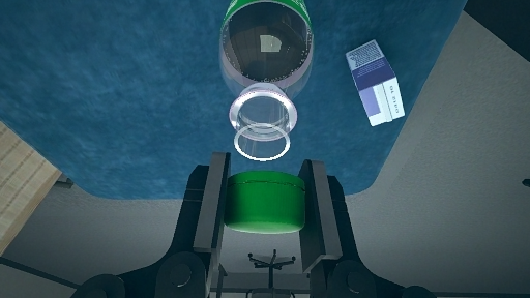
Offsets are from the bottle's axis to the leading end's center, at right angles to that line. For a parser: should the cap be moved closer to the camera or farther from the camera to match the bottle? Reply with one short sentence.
It should be moved closer to the camera.

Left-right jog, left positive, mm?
2.1 mm

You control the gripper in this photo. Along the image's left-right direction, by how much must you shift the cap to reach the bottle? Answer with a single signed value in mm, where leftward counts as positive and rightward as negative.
+2.1 mm

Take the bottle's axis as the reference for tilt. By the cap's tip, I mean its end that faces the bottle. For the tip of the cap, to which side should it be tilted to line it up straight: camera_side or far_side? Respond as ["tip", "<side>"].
["tip", "far_side"]

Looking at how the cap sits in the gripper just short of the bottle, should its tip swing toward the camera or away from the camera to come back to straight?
Its tip should swing 15° away from the camera.

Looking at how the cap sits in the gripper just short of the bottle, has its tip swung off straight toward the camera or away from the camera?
Its tip has swung 15° toward the camera.
